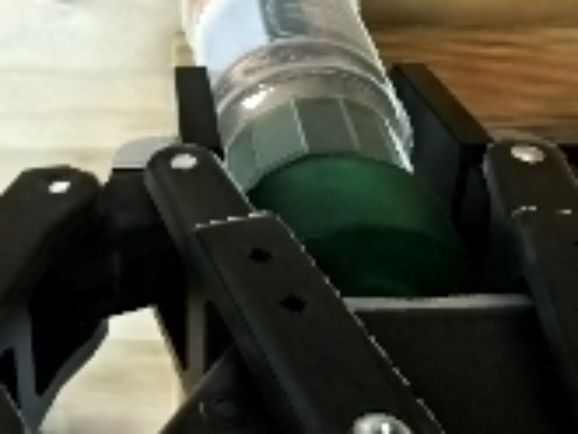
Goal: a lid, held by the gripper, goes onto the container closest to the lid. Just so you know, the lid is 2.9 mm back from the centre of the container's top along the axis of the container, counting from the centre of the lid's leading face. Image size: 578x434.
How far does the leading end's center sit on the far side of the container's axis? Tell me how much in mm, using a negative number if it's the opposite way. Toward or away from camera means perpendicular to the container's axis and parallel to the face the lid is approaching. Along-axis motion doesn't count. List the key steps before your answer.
Leading end at (331, 241), container at (326, 220)
Gap along the axis ≈ 2.9 mm
Pushed straight on, it lands at (328, 229)
Its miss has a component of 9.6 px further from the camera
Scale that way ≈ 4.08 px/mm
Offset = 9.6 / 4.08 = 2.4 mm
So: 2.4
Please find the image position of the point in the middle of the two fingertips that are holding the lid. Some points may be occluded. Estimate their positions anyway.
(294, 103)
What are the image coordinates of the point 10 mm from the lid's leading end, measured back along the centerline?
(344, 288)
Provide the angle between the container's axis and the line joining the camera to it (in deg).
46 degrees
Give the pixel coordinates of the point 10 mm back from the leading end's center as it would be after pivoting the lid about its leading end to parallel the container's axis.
(344, 287)
